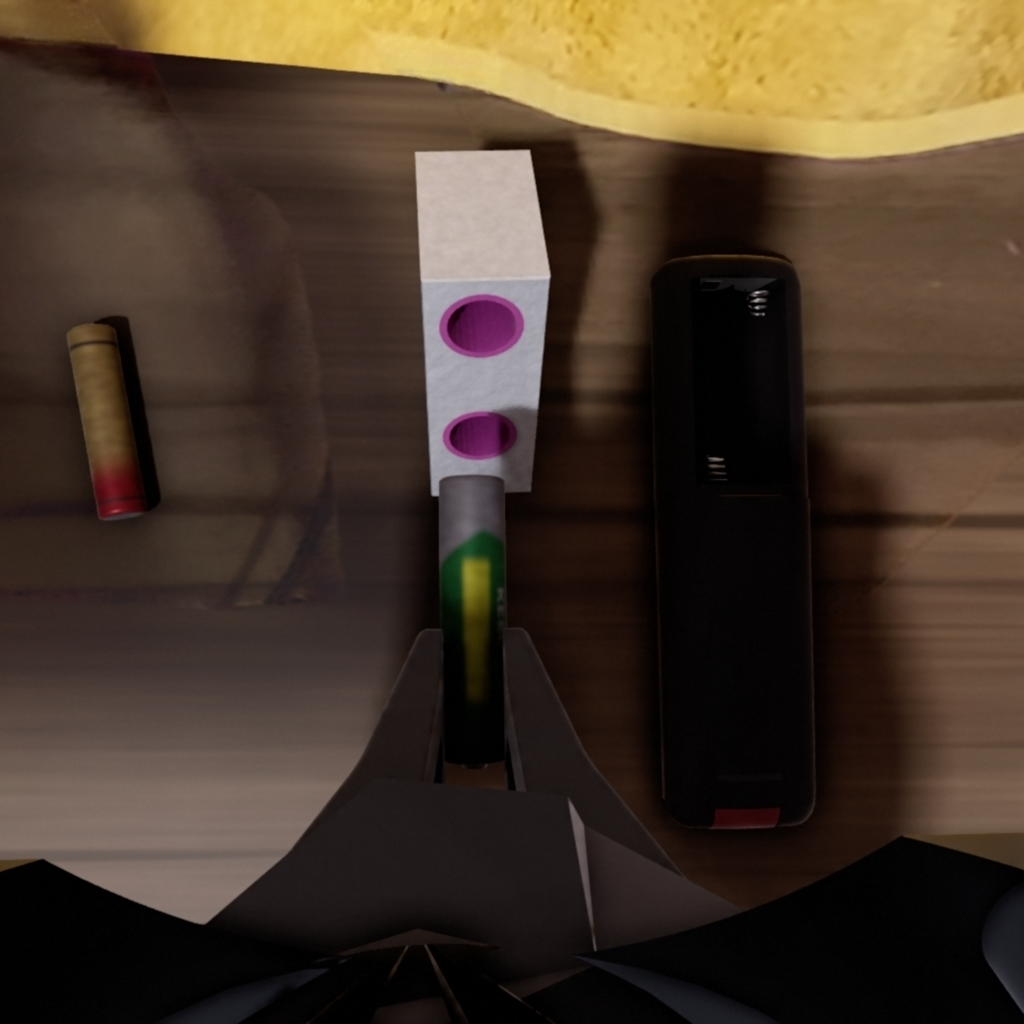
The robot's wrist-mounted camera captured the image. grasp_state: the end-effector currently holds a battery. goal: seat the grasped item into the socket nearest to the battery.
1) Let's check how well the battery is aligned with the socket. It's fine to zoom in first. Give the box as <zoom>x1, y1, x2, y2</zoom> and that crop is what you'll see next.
<zoom>270, 150, 880, 760</zoom>
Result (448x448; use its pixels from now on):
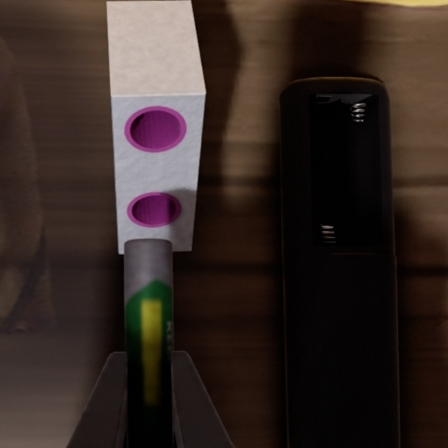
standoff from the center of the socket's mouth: 28.0 mm
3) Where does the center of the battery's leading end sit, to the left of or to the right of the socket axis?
left
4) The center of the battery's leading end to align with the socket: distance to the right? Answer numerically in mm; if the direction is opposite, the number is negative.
3.8
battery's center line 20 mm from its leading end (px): (149, 335)
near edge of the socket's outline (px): (154, 110)
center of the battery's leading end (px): (148, 240)
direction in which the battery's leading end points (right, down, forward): [-0.02, -1.00, 0.09]
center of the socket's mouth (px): (155, 130)
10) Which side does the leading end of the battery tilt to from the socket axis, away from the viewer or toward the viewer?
toward
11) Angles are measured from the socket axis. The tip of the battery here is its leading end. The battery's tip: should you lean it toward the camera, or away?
away
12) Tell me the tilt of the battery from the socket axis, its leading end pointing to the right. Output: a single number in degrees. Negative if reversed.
4
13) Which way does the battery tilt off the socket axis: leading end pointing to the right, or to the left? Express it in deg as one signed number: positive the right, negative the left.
4
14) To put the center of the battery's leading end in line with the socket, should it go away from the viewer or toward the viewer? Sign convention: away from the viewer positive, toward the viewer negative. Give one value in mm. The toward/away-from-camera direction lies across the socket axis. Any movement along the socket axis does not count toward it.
-5.0
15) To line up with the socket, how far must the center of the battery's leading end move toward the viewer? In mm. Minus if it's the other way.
5.0
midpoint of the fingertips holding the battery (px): (149, 371)
